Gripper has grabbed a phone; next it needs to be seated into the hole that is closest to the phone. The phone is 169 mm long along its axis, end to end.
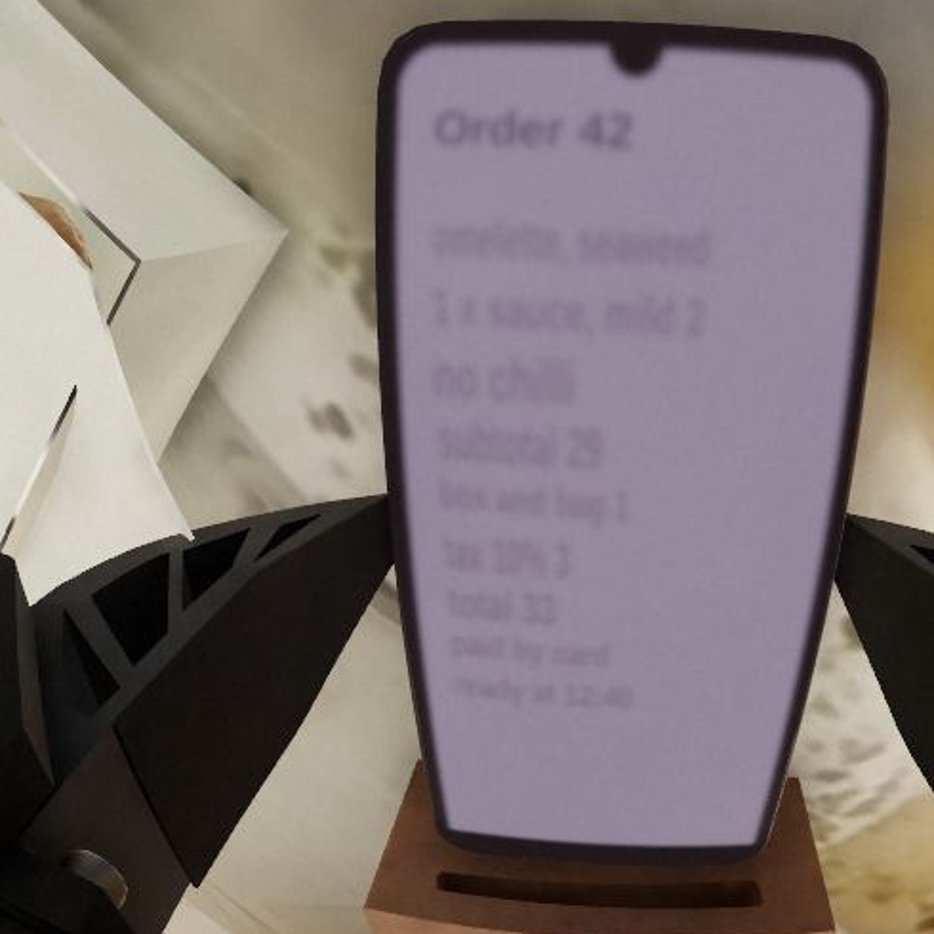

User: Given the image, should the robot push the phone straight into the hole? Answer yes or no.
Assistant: No. Move the phone 4.9 mm towards the camera. Then guide it straight in.
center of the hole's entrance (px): (598, 893)
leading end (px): (599, 857)
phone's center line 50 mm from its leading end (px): (605, 714)
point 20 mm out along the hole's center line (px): (600, 847)
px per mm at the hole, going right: 4.3
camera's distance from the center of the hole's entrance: 18.5 cm
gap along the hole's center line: 9.2 mm
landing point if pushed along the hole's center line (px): (598, 877)
